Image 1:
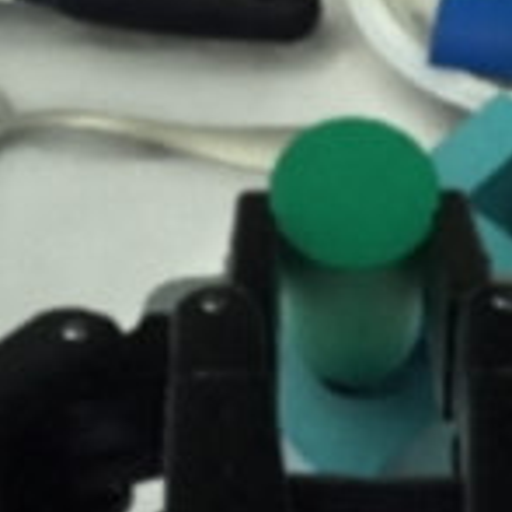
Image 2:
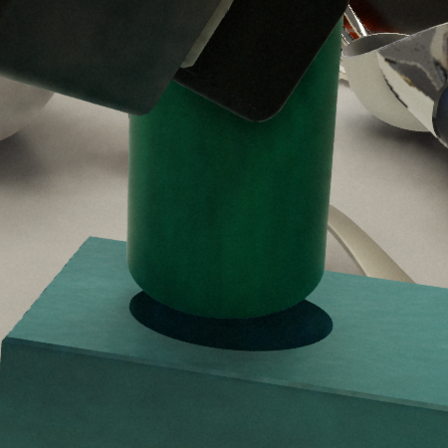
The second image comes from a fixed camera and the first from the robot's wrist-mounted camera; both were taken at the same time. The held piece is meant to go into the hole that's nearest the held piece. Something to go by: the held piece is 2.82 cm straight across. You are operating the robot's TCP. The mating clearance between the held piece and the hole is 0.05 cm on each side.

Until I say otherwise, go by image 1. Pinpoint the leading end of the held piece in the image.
(349, 318)

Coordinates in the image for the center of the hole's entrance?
(369, 336)

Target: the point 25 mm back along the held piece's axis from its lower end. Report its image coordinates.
(351, 270)

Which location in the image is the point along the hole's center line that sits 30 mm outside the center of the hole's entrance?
(342, 252)

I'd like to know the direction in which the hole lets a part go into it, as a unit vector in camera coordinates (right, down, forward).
[0.25, 0.71, 0.66]

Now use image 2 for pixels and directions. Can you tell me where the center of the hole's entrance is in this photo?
(230, 314)

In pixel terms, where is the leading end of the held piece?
(225, 262)

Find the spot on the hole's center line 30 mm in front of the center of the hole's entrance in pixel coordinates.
(251, 111)

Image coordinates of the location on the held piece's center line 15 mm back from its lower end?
(229, 174)

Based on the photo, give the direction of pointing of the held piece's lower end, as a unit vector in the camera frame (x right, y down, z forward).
[0.00, 0.84, 0.54]

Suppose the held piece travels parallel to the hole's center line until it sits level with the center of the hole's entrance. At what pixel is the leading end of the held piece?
(220, 307)

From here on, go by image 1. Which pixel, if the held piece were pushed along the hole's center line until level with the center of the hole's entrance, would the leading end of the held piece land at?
(355, 335)

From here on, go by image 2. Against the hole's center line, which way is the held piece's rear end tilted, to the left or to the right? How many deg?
2 degrees left

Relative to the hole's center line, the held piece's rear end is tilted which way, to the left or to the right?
left

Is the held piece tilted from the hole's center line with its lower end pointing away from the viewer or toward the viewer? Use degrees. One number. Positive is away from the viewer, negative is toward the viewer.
16

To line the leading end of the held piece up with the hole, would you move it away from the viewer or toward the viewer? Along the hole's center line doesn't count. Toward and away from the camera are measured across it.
toward

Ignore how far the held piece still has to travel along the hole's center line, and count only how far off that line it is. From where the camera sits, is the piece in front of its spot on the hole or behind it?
behind

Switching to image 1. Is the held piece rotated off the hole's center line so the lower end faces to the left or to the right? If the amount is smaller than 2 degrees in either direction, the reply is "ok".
left

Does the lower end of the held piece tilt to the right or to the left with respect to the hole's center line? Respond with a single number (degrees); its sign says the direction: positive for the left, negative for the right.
7
